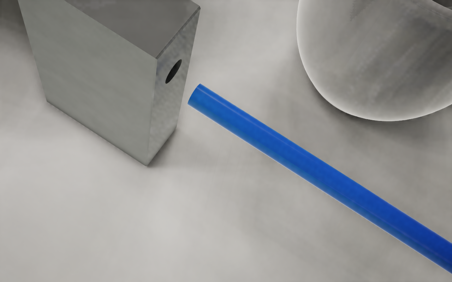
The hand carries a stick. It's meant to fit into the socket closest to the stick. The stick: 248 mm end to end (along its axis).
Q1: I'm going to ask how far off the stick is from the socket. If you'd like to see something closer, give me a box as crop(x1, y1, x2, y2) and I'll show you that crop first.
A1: crop(150, 20, 290, 160)
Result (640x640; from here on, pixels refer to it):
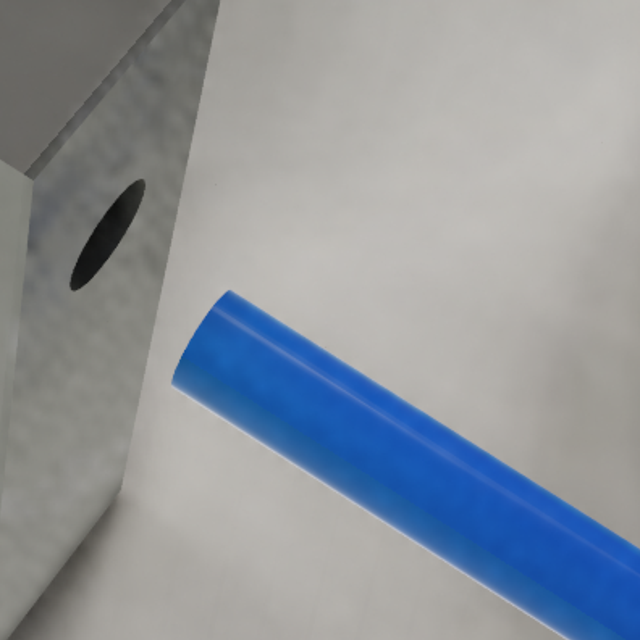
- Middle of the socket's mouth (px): (107,235)
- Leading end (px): (200,337)
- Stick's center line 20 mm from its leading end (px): (437,491)
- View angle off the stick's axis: 79 degrees
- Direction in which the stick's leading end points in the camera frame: [-0.83, -0.55, 0.10]
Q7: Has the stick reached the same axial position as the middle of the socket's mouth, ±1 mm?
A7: No
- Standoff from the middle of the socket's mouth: 10.2 mm
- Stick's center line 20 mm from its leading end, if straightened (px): (439,489)
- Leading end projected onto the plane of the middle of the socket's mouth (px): (80,260)
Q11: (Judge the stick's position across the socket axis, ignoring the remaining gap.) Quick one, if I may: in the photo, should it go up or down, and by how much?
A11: Up, 2.6 mm
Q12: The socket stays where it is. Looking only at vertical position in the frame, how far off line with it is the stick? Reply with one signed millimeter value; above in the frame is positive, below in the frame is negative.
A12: -2.6 mm
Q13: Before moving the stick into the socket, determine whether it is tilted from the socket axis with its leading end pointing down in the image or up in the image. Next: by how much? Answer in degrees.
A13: 1 degree up
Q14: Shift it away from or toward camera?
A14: Away
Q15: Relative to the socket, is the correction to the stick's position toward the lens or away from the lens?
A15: Away from the lens
